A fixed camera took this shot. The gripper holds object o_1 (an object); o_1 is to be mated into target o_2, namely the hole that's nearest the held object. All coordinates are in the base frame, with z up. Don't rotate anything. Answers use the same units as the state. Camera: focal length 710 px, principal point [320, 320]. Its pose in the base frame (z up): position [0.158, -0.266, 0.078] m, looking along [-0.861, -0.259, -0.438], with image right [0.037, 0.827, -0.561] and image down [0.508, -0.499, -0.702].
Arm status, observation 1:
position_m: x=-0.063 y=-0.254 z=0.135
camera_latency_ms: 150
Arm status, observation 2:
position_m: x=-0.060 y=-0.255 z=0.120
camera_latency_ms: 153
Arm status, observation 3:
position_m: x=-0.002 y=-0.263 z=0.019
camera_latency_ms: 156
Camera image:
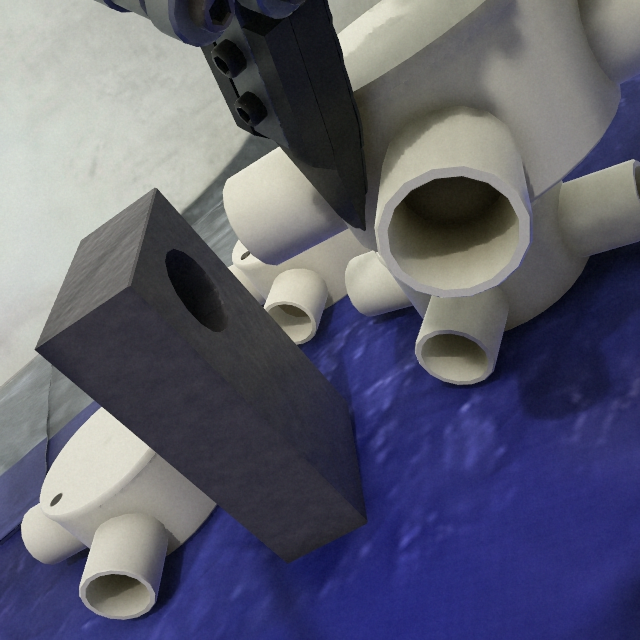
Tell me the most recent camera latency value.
156 ms
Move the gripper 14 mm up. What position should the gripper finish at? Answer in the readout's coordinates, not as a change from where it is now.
x=-0.002 y=-0.263 z=0.033
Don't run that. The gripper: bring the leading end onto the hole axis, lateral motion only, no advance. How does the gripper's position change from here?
x=0.001 y=0.000 z=-0.007
